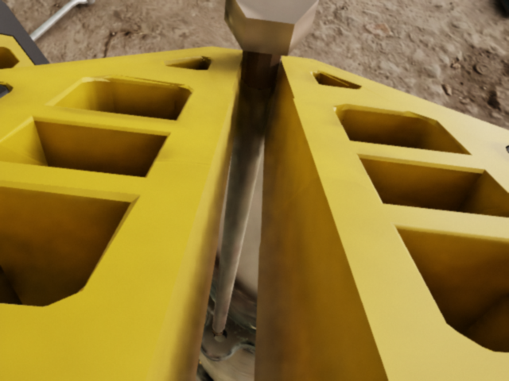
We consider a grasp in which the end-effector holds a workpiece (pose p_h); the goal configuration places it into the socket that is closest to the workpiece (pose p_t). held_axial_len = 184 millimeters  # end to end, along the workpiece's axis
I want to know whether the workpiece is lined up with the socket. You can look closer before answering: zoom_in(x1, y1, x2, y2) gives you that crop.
zoom_in(170, 280, 270, 380)
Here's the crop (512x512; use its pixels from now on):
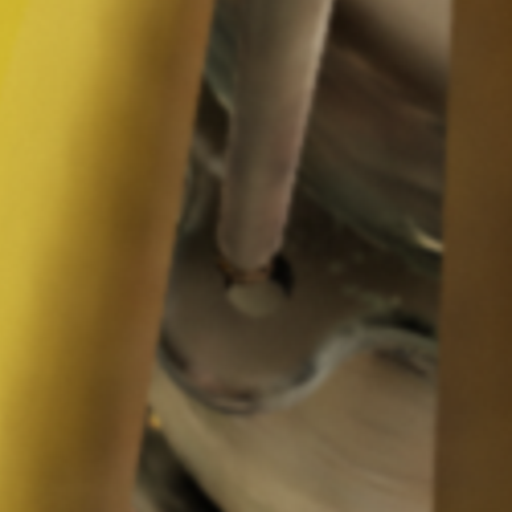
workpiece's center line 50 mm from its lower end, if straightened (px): (265, 75)
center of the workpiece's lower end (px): (245, 256)
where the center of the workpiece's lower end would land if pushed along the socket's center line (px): (245, 257)
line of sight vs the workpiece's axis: 12°
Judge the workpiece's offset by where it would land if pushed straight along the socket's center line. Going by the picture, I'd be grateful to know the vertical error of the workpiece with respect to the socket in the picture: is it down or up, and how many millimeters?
Up, 2.0 mm
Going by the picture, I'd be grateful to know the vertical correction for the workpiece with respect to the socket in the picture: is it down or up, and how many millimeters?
Down, 2.0 mm
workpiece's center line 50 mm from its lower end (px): (270, 106)
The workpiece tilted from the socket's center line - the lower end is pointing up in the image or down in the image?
up
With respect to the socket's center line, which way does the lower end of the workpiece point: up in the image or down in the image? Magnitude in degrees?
up, 2°
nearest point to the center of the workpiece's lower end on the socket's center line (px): (259, 280)
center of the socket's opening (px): (259, 281)
